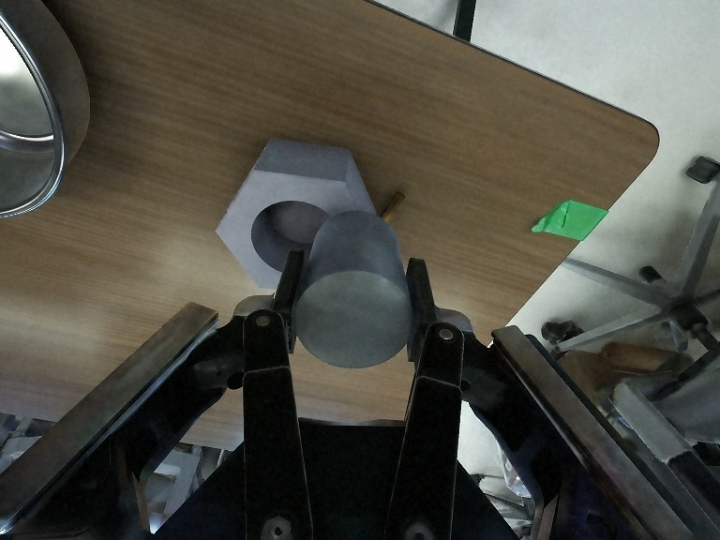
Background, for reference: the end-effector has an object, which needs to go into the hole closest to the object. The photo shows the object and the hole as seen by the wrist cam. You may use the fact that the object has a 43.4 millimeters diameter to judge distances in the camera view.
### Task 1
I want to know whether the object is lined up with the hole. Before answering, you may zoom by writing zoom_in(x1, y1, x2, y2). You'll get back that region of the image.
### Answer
zoom_in(180, 120, 510, 450)
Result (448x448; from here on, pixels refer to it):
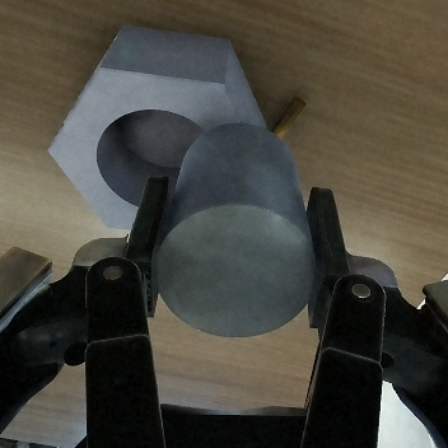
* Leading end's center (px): [239, 177]
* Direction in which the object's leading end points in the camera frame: [0.00, -0.47, 0.88]
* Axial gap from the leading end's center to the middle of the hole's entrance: 6 mm
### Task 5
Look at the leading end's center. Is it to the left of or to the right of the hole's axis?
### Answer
Right
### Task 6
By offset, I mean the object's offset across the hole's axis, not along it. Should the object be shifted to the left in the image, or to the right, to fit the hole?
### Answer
It should be shifted to the left.
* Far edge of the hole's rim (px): [155, 211]
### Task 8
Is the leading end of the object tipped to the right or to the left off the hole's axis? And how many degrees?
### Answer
1° right
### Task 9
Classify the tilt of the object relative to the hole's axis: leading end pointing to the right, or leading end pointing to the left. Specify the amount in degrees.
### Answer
1° right
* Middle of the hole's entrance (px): [159, 164]
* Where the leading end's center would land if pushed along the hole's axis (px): [239, 168]
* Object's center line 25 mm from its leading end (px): [237, 209]
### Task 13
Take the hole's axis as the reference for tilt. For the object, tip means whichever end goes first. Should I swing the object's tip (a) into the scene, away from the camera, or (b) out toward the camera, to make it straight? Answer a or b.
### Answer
b
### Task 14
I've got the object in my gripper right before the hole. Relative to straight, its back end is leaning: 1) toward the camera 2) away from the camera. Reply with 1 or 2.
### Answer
1
